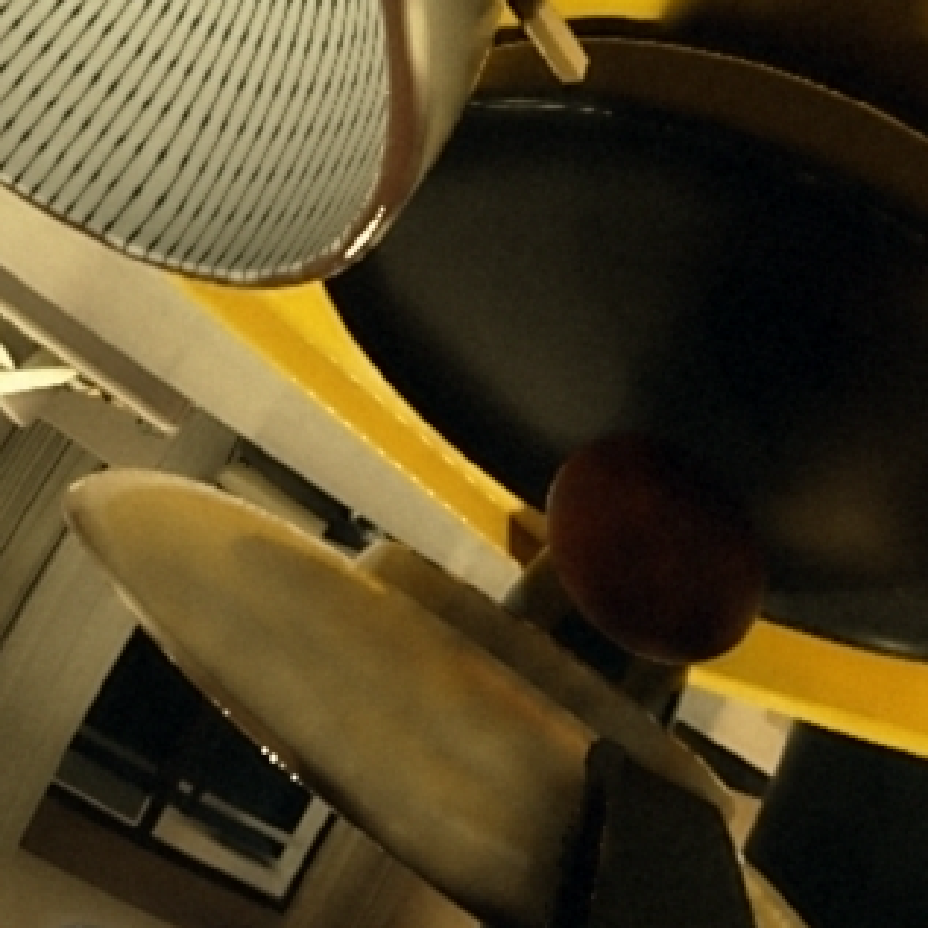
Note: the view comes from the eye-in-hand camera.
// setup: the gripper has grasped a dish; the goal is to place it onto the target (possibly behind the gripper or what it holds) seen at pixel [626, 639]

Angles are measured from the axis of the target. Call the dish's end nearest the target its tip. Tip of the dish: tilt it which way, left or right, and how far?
9.6° to the left
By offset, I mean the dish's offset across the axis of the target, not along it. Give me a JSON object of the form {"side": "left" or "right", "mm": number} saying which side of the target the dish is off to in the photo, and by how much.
{"side": "left", "mm": 9}
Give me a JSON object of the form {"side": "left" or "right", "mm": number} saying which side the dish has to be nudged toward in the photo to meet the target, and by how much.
{"side": "right", "mm": 9}
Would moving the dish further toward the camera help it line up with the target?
No
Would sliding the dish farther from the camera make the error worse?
No
